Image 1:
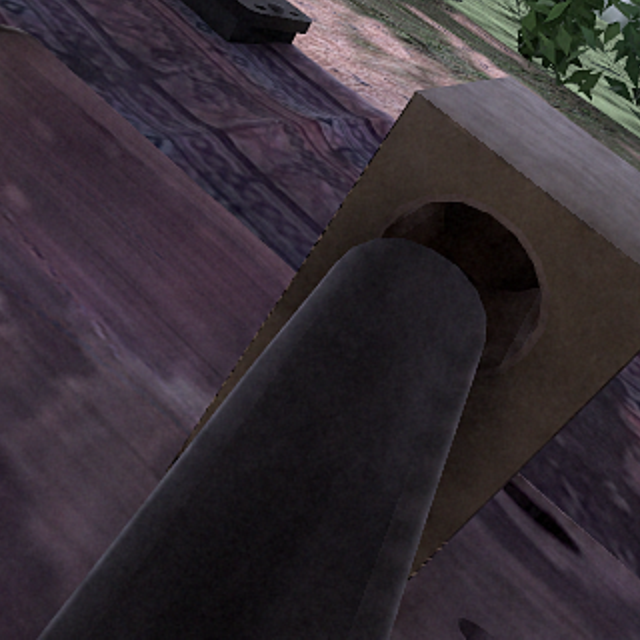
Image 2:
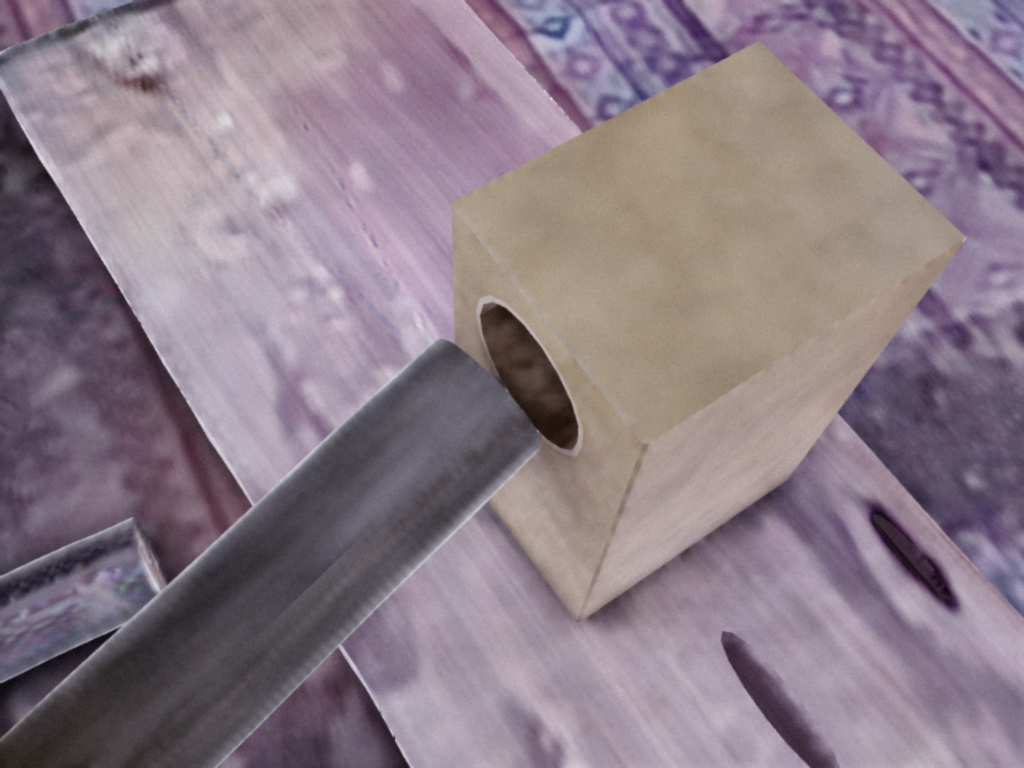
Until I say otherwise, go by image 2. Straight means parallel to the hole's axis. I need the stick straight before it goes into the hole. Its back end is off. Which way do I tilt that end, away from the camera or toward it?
Toward the camera.

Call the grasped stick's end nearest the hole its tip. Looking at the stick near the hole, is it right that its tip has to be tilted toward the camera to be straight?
No

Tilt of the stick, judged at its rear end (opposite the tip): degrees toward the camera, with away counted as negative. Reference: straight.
-3°

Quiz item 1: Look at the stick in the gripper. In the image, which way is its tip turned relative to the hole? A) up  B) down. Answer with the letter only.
A

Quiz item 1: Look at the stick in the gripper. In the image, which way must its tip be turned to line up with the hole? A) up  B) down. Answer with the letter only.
B

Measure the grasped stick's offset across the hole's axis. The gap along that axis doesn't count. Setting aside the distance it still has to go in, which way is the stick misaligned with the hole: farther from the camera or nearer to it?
Farther

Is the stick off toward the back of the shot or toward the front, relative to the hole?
Toward the back
